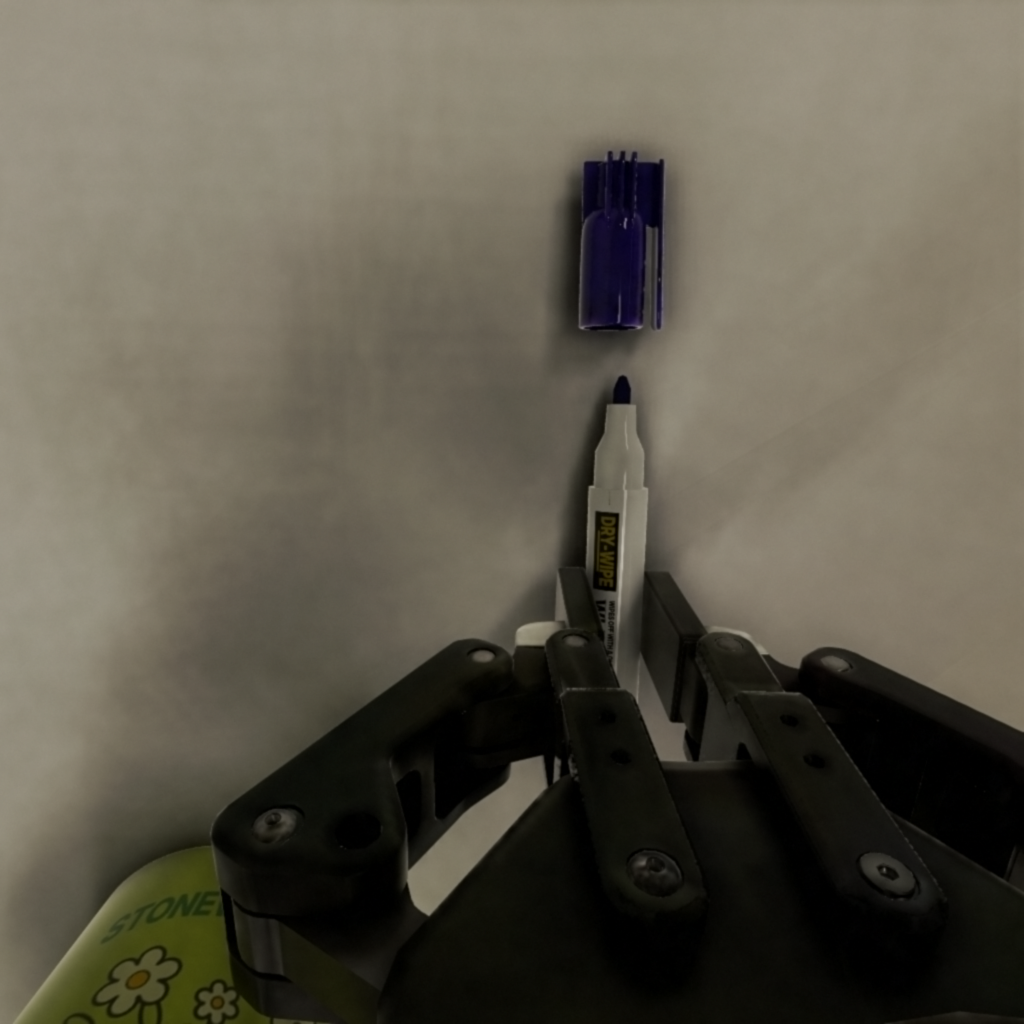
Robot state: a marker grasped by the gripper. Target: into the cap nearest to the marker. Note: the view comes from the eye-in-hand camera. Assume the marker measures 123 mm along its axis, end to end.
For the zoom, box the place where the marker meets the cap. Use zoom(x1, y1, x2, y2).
zoom(540, 300, 740, 500)
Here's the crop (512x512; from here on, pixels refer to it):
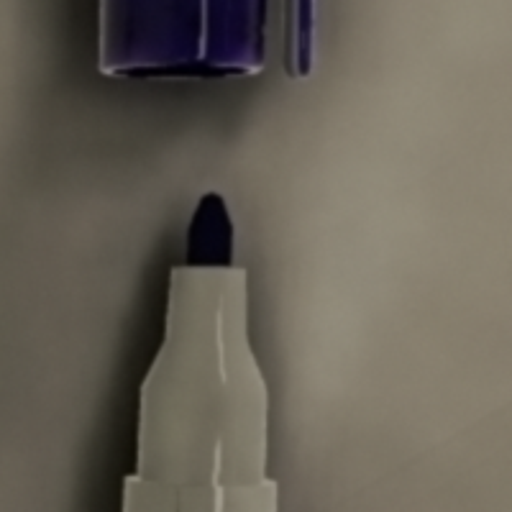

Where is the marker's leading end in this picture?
(211,191)

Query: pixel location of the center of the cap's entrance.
(180,70)

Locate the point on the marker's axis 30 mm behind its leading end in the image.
(199,494)

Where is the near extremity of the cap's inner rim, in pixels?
(180,63)

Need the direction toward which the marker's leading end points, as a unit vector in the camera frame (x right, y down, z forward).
[0.02, -0.99, -0.12]

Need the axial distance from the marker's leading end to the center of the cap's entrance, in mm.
11.2 mm

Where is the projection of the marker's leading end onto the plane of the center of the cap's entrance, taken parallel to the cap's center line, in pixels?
(216,73)

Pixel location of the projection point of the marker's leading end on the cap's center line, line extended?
(176,190)

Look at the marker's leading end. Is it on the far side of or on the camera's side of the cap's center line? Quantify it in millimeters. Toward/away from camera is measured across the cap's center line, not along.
Hard to tell from this view: probably between 0.0 mm and 11.0 mm to the far side. A closer look or another angle would help.

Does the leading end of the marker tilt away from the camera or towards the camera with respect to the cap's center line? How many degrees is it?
Away, 4°

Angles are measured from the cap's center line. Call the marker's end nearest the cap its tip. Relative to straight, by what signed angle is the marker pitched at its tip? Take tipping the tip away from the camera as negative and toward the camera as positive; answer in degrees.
-4°

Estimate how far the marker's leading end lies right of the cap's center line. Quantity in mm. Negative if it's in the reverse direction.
3.4
